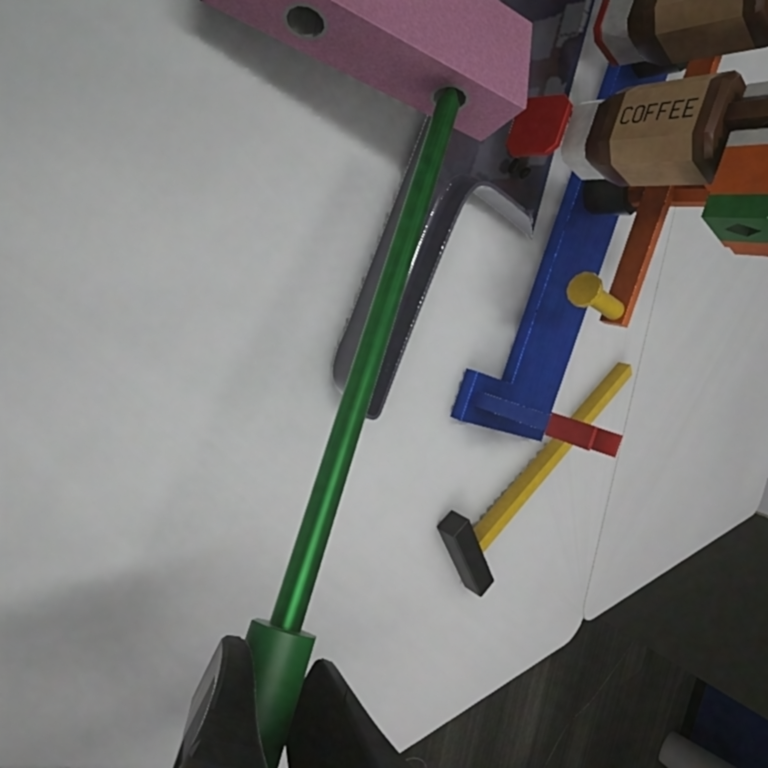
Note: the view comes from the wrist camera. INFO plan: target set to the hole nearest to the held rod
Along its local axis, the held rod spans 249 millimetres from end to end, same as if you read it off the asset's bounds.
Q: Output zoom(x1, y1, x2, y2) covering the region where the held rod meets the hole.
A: zoom(400, 0, 560, 160)
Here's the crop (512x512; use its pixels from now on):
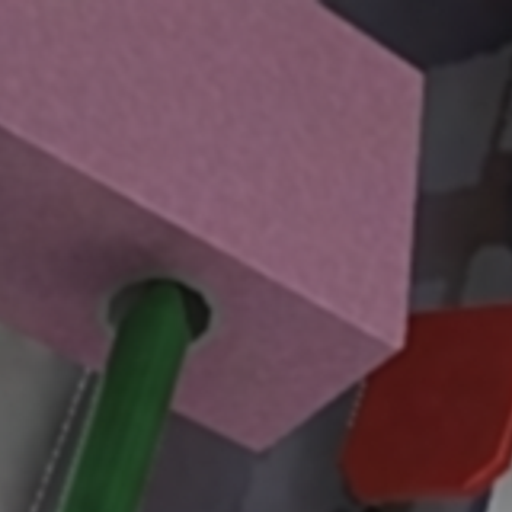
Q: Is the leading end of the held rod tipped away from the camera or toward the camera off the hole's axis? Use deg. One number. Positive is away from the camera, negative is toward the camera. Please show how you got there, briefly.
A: If it were straight, the held rod would be seen about 52° from end-on
It's seen about 42° from end-on
Its rear end leans 52 - 42 = 10° toward the camera, so its leading end points away from the camera
Answer: +10
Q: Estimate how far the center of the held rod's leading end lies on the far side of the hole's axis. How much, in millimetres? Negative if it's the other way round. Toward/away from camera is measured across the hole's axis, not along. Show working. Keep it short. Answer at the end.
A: Leading end at [167, 291], hole at [159, 315]
Gap along the axis ≈ 3.1 mm
Pushed straight in, it lands at [169, 269]
Its miss has a component of 46.5 px toward the camera
Scale that way ≈ 5.5 px/mm
Offset = 46.5 / 5.5 = 8.5 mm
Answer: -8.5
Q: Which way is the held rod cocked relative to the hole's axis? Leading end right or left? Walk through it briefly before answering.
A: Leading end at [167, 291]
30 mm back along its center line: [110, 473]
If it were straight, that would be at [145, 508]
The difference has a component of 38.0 px left
At about 8.28 px/mm, that's 38.0 / 8.28 = 4.6 mm
Its rear end leans asin(4.6 / 30) = 9° that way, so its leading end points right
Answer: Right
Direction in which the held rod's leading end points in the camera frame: [0.27, -0.90, 0.34]
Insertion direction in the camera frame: [0.11, -0.98, 0.18]
